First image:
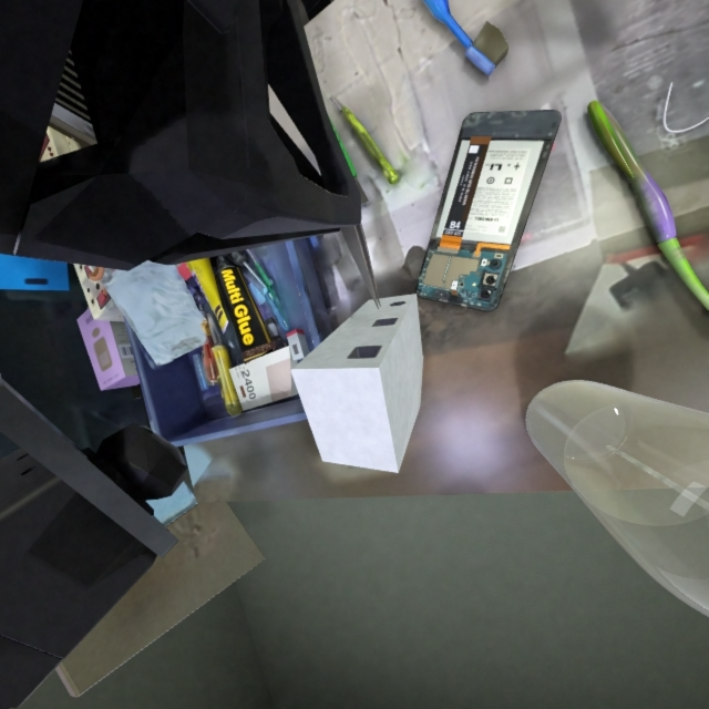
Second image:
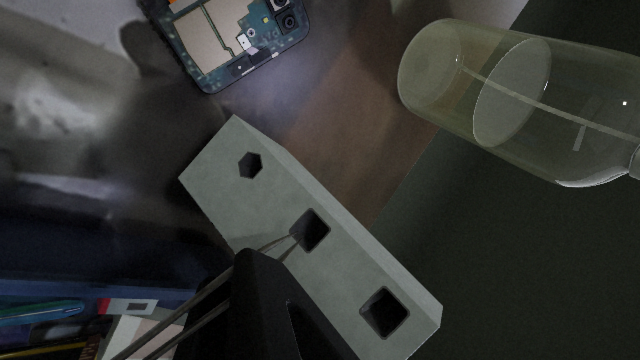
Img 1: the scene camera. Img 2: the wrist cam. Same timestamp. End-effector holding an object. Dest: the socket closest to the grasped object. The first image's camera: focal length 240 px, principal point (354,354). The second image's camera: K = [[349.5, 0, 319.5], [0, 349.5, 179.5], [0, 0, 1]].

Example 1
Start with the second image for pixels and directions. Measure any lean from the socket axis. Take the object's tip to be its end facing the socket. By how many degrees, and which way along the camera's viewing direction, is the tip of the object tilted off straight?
11° away from the camera

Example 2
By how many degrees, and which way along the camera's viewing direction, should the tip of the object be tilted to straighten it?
11° toward the camera

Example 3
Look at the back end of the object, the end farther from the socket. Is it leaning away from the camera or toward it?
Toward it

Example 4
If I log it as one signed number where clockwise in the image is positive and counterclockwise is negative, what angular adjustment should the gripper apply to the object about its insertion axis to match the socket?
-12°

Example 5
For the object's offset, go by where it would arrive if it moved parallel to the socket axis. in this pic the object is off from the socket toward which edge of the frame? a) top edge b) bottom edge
b

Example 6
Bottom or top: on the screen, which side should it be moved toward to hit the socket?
top

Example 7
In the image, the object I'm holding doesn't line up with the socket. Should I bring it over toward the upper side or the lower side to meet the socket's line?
upper

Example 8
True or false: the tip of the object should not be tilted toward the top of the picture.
True

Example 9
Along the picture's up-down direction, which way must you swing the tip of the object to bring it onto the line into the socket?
Downward
